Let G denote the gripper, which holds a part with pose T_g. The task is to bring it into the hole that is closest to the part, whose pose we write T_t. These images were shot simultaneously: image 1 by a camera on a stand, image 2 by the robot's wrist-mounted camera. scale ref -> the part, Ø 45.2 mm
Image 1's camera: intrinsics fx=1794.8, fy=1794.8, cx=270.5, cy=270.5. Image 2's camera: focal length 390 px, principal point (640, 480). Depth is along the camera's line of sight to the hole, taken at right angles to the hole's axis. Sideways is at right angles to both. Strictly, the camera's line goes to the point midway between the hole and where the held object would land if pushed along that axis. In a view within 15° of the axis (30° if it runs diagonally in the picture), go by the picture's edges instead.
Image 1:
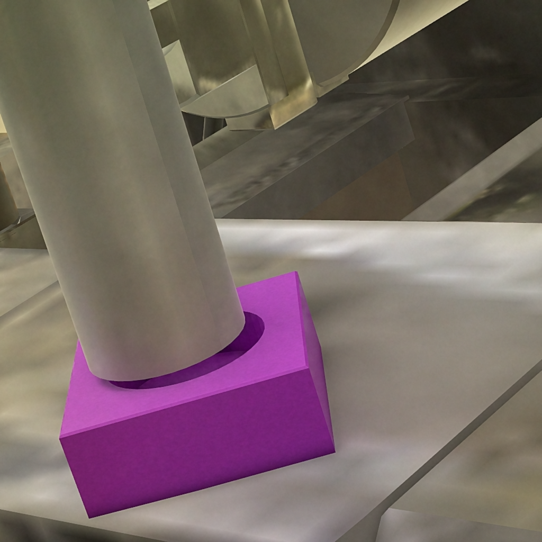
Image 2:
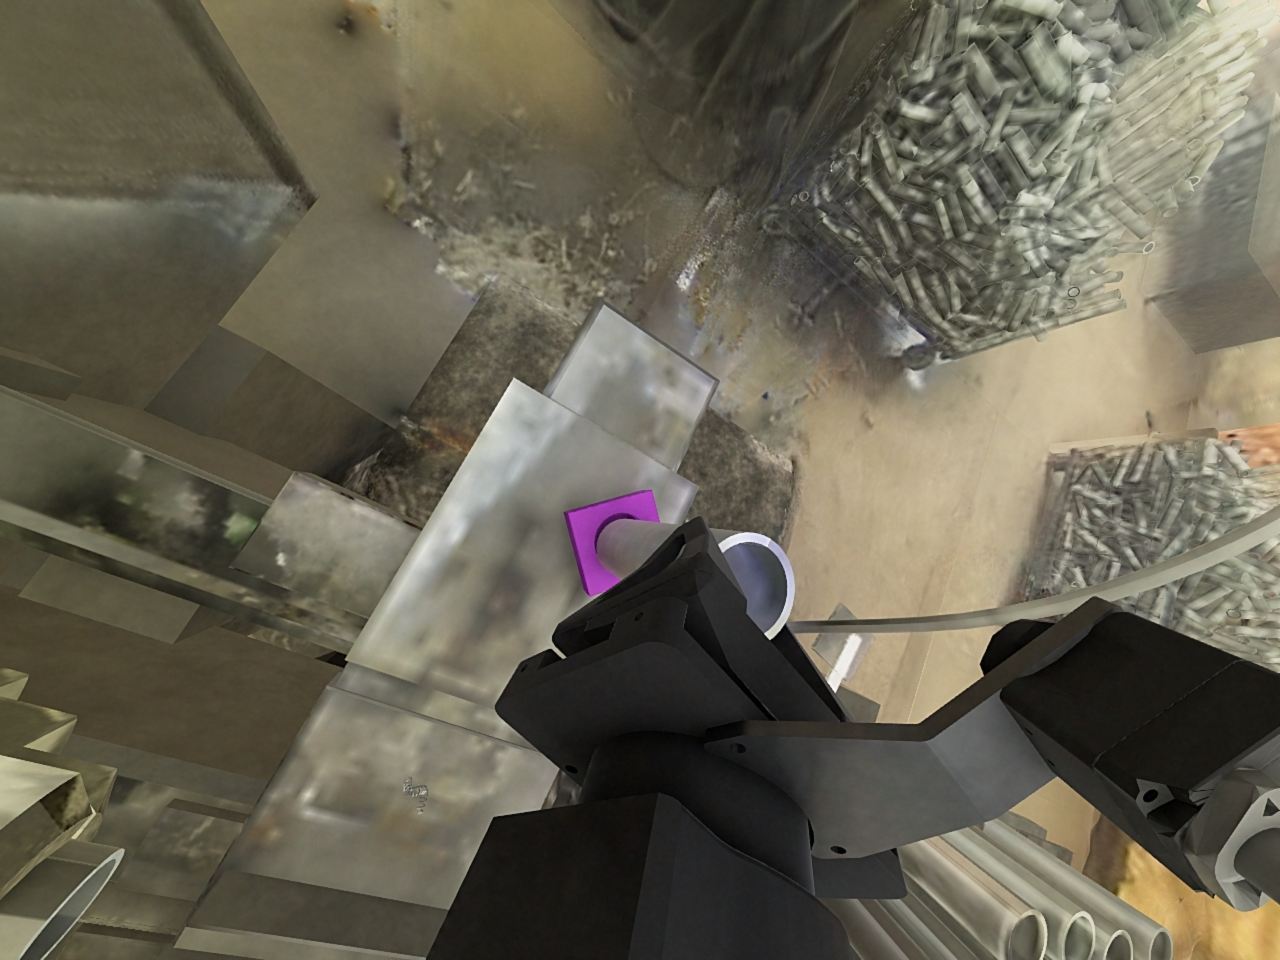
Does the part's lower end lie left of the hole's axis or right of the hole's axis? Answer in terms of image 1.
left

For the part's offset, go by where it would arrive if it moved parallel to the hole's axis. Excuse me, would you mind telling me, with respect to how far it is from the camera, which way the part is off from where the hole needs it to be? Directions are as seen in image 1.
Too far from the camera

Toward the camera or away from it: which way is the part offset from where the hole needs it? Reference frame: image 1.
Away

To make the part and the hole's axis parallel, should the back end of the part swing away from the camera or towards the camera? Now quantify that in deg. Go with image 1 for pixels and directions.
away, 1°

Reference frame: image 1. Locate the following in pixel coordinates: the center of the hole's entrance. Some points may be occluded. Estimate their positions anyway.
(184, 348)

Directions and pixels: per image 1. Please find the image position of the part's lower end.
(166, 341)

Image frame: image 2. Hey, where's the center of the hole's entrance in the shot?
(622, 541)

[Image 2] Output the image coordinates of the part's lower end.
(624, 547)

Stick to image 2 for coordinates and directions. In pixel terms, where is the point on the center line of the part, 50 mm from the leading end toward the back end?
(646, 554)

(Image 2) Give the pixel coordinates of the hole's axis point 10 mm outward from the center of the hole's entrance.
(626, 542)

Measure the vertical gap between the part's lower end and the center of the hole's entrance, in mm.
3 mm

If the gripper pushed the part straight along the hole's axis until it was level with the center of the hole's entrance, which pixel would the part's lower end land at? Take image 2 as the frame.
(623, 546)

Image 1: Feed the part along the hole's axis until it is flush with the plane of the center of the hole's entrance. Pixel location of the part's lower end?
(170, 351)
